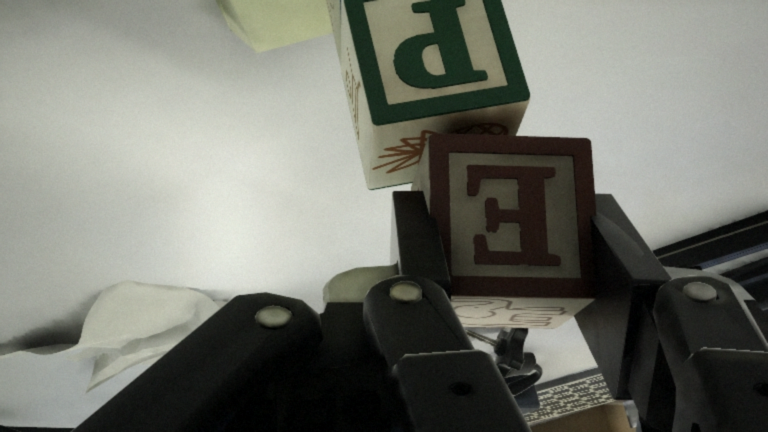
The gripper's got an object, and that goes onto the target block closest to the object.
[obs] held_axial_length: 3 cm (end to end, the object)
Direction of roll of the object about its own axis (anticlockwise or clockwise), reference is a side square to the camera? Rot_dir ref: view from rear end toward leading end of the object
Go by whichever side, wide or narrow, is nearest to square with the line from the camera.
Clockwise
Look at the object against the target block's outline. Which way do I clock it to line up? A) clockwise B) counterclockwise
B
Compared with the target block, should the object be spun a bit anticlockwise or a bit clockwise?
anticlockwise
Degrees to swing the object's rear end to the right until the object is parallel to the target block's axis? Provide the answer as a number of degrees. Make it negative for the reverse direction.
13
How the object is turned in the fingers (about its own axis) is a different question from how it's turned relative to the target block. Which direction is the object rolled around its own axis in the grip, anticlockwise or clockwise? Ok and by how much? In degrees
Clockwise, 2 degrees
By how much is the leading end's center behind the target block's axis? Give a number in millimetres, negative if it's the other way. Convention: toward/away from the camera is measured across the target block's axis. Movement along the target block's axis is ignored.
2.8
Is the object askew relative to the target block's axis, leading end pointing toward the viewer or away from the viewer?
Toward
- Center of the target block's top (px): [444, 148]
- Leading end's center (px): [494, 163]
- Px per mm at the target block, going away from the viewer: 2.1
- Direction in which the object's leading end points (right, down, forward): [0.00, -0.96, 0.30]
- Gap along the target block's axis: 4.8 mm
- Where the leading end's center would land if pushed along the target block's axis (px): [488, 141]
